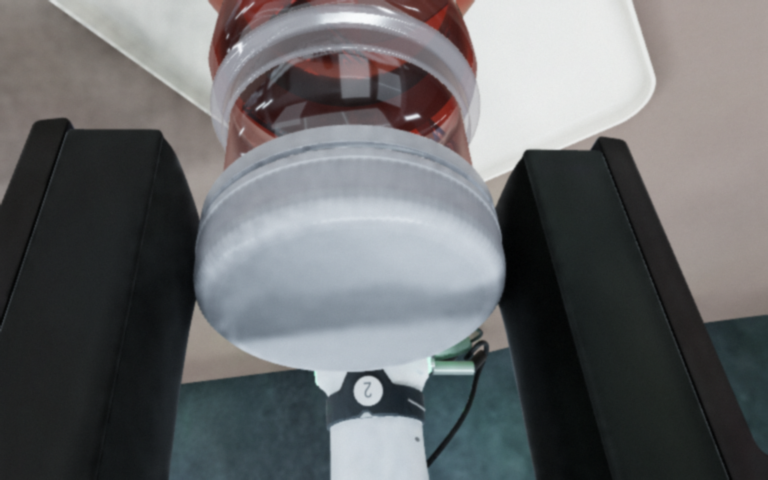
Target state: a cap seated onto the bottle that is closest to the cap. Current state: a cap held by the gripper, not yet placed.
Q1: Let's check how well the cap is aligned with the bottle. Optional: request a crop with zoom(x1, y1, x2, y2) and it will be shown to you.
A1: zoom(180, 0, 610, 430)
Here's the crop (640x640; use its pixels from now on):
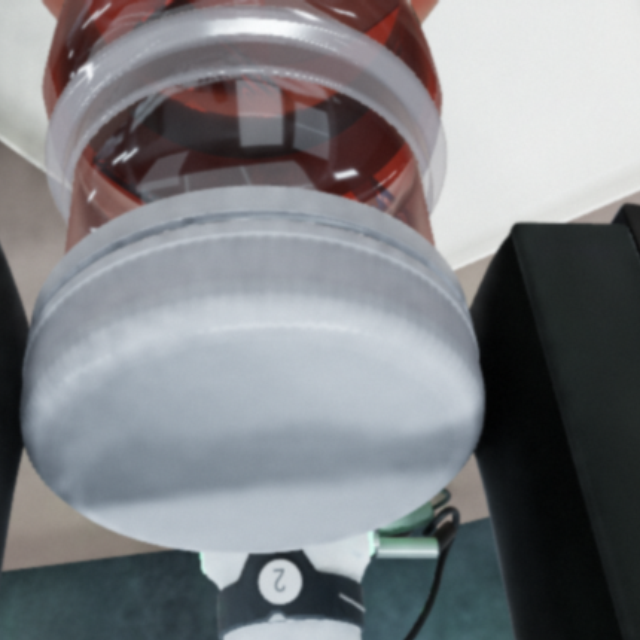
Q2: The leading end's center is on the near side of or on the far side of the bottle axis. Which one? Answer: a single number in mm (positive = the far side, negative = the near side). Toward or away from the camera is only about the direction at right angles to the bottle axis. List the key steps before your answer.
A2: Leading end at (254, 353), bottle at (254, 296)
Gap along the axis ≈ 5.0 mm
Pushed straight on, it lands at (253, 309)
Its miss has a component of 13.0 px to the far side
Scale that way ≈ 6.1 px/mm
Offset = 13.0 / 6.1 = 2.1 mm
Final answer: 2.1
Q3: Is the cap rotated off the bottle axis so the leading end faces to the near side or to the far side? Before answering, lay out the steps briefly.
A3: If it were straight, the cap would be seen about 58° from end-on
It's seen about 51° from end-on
Its back end leans 58 - 51 = 7° to the near side, so its leading end points to the far side
Final answer: Far side
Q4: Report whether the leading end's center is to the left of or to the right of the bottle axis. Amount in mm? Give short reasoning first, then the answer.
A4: Leading end at (254, 353), bottle at (254, 296)
Gap along the axis ≈ 5.0 mm
Pushed straight on, it lands at (253, 309)
Its miss has a component of 2.0 px left
Scale that way ≈ 10.41 px/mm
Offset = 2.0 / 10.41 = 0.2 mm
Final answer: 0.2 mm left
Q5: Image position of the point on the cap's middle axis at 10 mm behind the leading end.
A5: (258, 443)
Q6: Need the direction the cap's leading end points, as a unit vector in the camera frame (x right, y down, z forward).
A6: [-0.07, -0.78, 0.62]
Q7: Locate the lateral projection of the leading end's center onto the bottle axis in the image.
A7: (256, 341)
